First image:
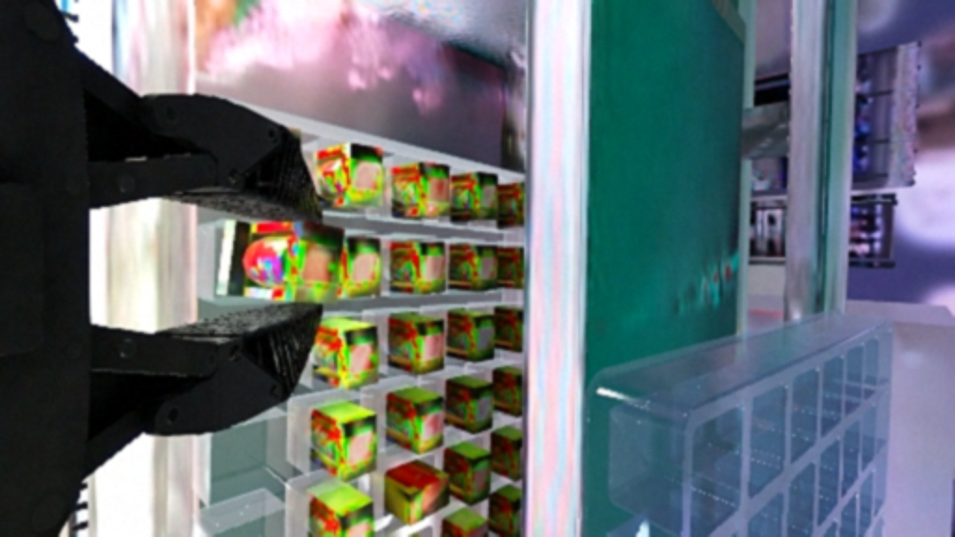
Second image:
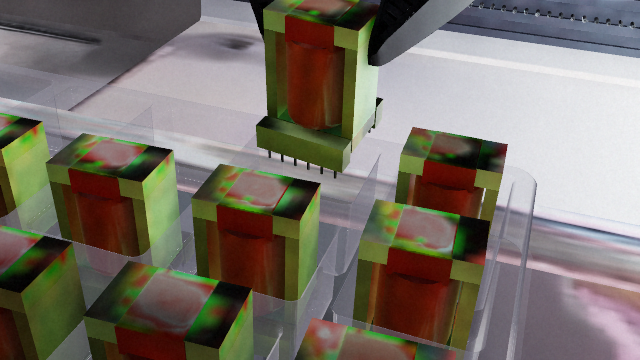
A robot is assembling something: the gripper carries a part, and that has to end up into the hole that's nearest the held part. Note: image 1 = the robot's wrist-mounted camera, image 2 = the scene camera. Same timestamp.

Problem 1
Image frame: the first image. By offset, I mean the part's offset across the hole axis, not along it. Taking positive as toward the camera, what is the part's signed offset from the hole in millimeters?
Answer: +4.5 mm
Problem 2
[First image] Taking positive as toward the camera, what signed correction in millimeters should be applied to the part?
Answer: -4.5 mm
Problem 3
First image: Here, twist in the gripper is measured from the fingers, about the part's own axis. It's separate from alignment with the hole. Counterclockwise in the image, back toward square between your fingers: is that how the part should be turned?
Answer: Yes
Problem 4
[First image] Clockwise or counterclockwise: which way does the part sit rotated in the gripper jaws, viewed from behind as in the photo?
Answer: Clockwise
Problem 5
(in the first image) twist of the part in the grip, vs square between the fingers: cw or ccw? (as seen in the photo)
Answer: cw
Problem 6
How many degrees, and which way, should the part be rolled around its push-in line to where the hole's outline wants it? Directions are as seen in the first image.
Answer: 6° counterclockwise.
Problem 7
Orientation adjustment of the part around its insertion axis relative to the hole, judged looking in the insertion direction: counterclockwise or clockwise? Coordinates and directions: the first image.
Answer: counterclockwise
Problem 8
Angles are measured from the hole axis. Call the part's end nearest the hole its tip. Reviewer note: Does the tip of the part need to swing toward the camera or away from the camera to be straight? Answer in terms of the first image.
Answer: The tip needs to swing 6° away from the camera.
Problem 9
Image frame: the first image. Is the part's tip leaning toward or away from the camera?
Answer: It's leaning toward the camera.
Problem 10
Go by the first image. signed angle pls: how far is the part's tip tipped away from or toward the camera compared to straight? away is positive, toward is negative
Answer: -6°
